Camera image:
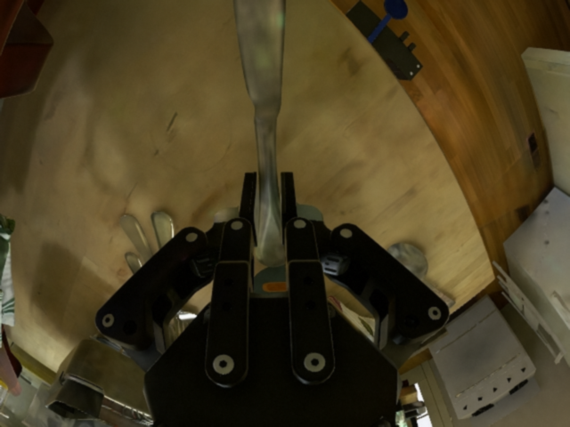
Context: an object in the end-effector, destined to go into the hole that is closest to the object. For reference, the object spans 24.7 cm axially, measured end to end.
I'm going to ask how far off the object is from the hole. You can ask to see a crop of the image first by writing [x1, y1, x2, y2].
[200, 140, 400, 340]
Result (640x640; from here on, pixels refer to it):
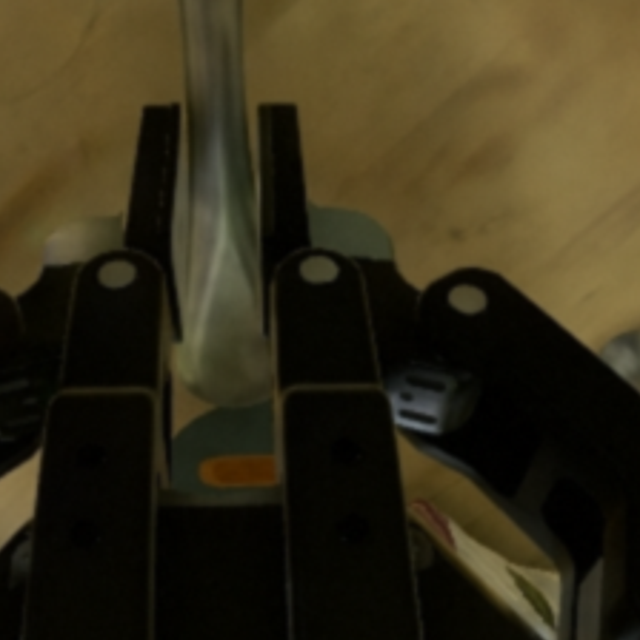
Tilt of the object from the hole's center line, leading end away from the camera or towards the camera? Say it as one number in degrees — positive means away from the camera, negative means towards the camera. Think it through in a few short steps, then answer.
If it were straight, the object would be seen about 49° from end-on
It's seen about 37° from end-on
Its rear end leans 49 - 37 = 12° towards the camera, so its leading end points away from the camera
Final answer: 12
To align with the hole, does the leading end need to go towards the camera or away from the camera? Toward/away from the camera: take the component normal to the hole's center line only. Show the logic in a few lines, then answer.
Leading end at [236, 403], hole at [271, 469]
Gap along the axis ≈ 12.2 mm
Pushed straight in, it lands at [238, 439]
Its miss has a component of 31.0 px away from the camera
Scale that way ≈ 2.84 px/mm
Offset = 31.0 / 2.84 = 10.9 mm
Final answer: Towards
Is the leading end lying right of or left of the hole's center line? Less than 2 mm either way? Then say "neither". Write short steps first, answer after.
Leading end at [236, 403], hole at [271, 469]
Gap along the axis ≈ 12.2 mm
Pushed straight in, it lands at [238, 439]
Its miss has a component of 32.0 px left
Scale that way ≈ 4.09 px/mm
Offset = 32.0 / 4.09 = 7.8 mm
Final answer: Left
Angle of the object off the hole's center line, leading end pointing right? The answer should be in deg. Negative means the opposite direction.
1
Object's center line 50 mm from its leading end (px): [225, 252]
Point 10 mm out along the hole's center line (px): [271, 440]
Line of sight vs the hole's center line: 44°
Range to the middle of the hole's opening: 20.2 cm
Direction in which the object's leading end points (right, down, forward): [0.01, 0.75, 0.67]
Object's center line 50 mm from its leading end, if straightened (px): [228, 222]
